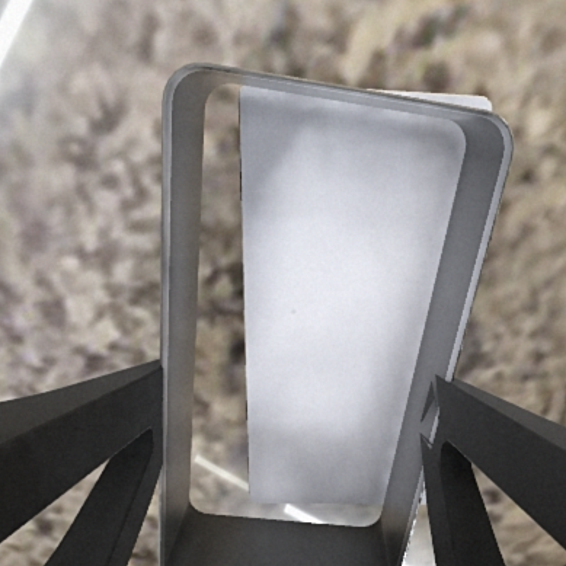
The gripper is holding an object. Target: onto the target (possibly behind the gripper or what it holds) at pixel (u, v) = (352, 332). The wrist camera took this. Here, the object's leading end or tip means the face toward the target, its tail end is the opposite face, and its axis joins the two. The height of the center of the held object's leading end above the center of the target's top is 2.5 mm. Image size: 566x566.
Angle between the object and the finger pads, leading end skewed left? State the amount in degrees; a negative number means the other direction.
0
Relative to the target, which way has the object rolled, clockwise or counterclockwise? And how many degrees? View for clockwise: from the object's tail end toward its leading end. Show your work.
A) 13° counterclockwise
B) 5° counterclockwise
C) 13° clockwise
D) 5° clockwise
Across its leading end, its midline runs from (192, 333) to (420, 360)
Matched to the target, that would run from (192, 342) to (421, 350)
So it's rolled about 5° clockwise
Answer: D
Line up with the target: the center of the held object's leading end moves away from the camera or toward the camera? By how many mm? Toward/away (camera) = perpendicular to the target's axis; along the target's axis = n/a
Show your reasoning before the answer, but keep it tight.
Leading end at (308, 346), target at (352, 332)
Gap along the axis ≈ 2.5 mm
Pushed straight on, it lands at (308, 342)
Its miss has a component of 7.2 px away from the camera
Scale that way ≈ 3.94 px/mm
Offset = 7.2 / 3.94 = 1.8 mm
Answer: toward, 1.8 mm
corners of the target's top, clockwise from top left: (236, 78), (498, 95), (431, 506), (246, 504)
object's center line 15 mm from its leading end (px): (306, 379)
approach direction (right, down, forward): [-0.04, -0.37, 0.93]
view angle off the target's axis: 24°
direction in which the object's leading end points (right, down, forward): [-0.04, -0.37, 0.93]
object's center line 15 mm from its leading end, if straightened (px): (307, 379)
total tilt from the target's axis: 0°
